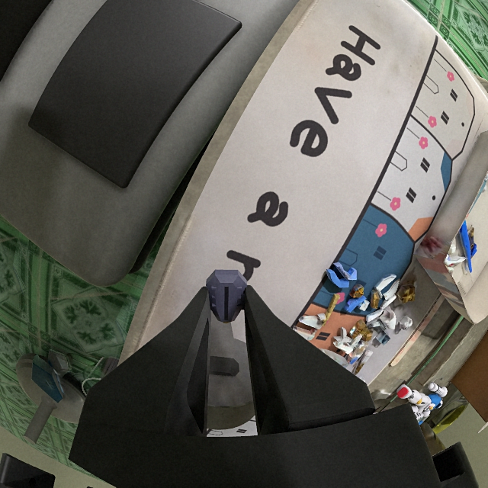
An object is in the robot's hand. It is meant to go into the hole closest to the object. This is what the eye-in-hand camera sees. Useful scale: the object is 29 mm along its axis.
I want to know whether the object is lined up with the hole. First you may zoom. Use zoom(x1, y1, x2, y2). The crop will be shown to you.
zoom(120, 240, 310, 430)
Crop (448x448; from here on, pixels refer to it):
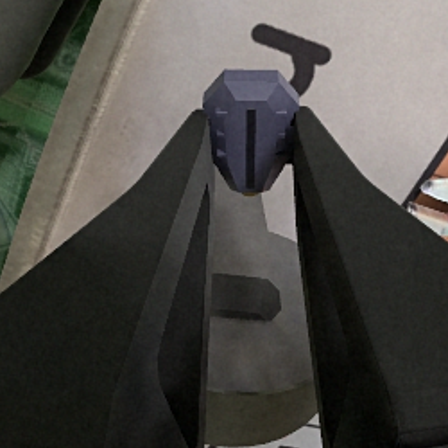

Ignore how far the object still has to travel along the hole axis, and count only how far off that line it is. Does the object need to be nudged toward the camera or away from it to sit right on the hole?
Away from it

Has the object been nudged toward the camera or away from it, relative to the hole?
Toward it

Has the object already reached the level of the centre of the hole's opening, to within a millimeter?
No

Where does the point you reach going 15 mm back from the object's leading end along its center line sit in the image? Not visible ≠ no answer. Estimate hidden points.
(250, 133)

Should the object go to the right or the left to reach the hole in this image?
The right

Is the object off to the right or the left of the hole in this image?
The left

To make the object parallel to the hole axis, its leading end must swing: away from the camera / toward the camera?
Toward

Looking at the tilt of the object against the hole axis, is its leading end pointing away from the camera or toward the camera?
Away

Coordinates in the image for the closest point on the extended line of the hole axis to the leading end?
(257, 184)

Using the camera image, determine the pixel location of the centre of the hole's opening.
(235, 296)

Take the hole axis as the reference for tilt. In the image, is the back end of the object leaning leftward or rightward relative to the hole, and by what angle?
Leftward, 7°

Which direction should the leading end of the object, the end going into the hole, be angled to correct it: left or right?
left

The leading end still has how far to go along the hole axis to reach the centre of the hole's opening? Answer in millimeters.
34.6 mm

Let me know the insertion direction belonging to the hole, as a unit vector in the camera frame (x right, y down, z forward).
[-0.18, 0.94, 0.29]

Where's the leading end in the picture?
(250, 188)

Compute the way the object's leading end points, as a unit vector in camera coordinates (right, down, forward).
[-0.05, 0.89, 0.45]

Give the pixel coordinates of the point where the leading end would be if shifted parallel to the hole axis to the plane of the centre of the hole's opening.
(228, 300)

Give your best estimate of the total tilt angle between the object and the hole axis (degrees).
12
